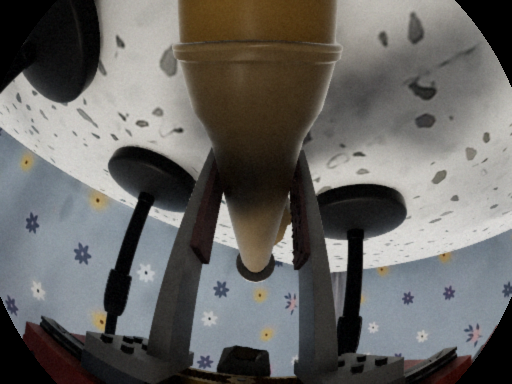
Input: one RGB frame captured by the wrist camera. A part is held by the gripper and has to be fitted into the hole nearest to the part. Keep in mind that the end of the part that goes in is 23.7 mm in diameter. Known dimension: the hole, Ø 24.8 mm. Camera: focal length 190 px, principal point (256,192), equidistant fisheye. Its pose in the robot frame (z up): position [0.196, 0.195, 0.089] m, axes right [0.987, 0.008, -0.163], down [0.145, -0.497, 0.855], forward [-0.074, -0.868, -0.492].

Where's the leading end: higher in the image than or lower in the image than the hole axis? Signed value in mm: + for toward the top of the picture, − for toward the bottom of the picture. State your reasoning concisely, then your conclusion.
Leading end at (255,263), hole at (255,262)
Gap along the axis ≈ 1.7 mm
Pushed straight in, it lands at (255,263)
Its miss has a component of 0.6 px toward the bottom of the picture
Scale that way ≈ 0.86 px/mm
Offset = 0.6 / 0.86 = 0.7 mm
Answer: -0.7
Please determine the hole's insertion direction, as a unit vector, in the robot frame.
[0.00, -1.00, 0.00]
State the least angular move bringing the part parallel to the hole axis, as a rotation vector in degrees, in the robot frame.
[9, 0, -1]
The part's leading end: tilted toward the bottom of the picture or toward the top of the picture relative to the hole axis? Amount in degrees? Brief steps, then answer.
Leading end at (255,263)
50 mm back along its center line: (255,246)
If it were straight, that would be at (255,254)
The difference has a component of 8.5 px toward the top of the picture
At about 1.1 px/mm, that's 8.5 / 1.1 = 7.7 mm
Its tail end leans asin(7.7 / 50) = 9° that way, so its leading end points toward the bottom of the picture
Answer: 9° down
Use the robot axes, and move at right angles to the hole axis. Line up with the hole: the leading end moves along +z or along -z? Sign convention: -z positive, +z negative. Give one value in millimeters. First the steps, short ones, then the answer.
Move right ≈ 0.1 mm, along [0.99, 0.00, -0.16]
Move toward the bottom of the picture ≈ -0.7 mm, along [0.16, 0.00, 0.99]
z: 0.1 × -0.16 + -0.7 × 0.99 = -0.7 mm
Answer: 0.7
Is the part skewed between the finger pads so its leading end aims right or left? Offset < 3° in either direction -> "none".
none
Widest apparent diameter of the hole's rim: 22 px
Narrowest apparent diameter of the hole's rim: 21 px
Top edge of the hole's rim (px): (255,252)
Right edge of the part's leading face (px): (265,263)
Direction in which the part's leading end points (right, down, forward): [-0.01, 0.63, 0.78]
